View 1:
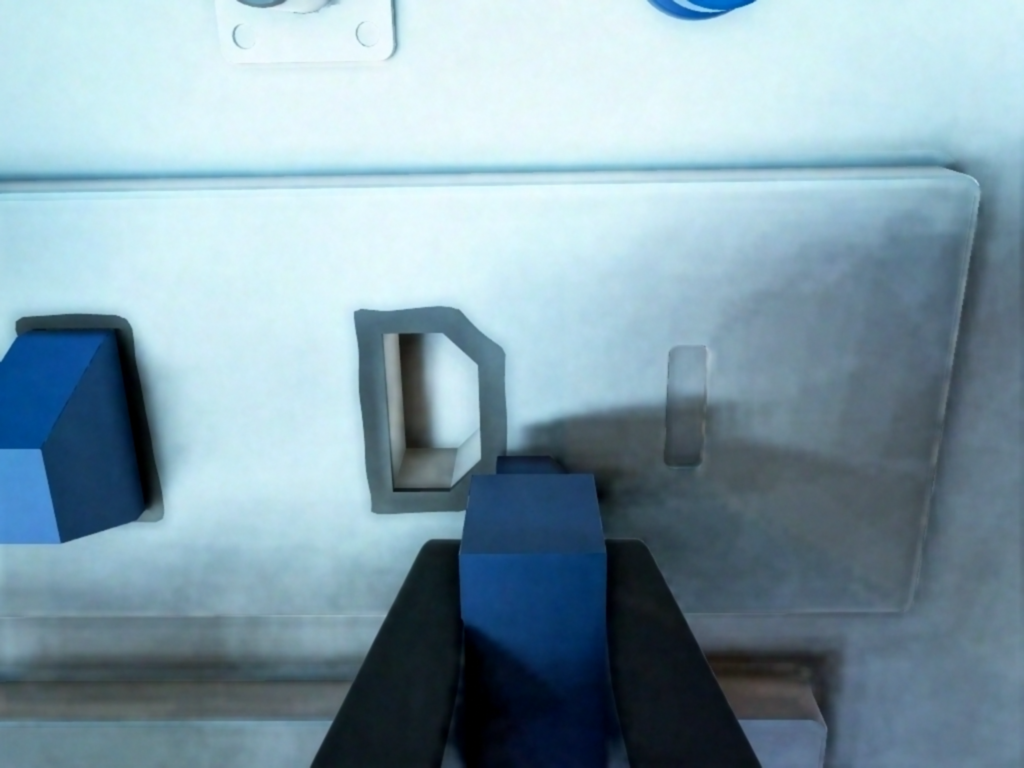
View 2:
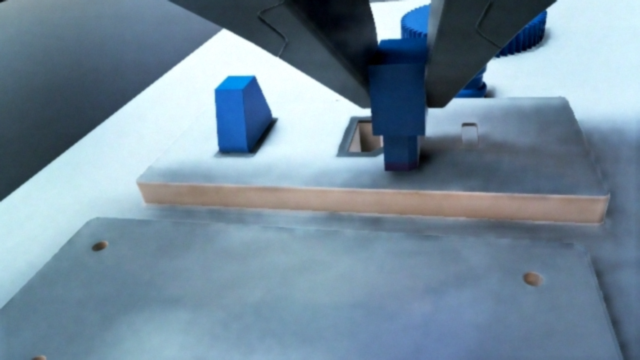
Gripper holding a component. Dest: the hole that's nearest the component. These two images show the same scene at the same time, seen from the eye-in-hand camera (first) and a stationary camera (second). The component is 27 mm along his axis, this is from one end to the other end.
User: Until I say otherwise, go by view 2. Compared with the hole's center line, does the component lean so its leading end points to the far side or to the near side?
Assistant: near side
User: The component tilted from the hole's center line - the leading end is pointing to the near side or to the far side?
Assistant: near side
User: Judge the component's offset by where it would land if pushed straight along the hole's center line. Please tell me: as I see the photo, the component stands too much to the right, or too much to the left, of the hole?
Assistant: Too much to the right
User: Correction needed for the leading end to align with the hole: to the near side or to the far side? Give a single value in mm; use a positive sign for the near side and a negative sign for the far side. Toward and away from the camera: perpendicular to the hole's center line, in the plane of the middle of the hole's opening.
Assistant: -14.2
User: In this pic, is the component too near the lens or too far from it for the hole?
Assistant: Too near
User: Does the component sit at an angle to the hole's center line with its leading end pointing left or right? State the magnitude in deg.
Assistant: left, 0.4°
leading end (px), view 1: [533, 525]
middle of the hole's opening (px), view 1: [433, 415]
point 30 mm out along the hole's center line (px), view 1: [394, 567]
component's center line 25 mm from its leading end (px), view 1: [533, 656]
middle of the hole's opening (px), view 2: [370, 135]
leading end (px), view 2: [403, 155]
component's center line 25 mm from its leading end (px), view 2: [401, 57]
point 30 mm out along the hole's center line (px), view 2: [361, 28]
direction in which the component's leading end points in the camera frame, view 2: [0.12, 0.86, 0.50]
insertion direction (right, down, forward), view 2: [0.13, 0.82, 0.55]
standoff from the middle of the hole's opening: 1.4 mm
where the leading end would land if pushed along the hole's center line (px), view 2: [404, 159]
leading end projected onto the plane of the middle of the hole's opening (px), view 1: [533, 519]
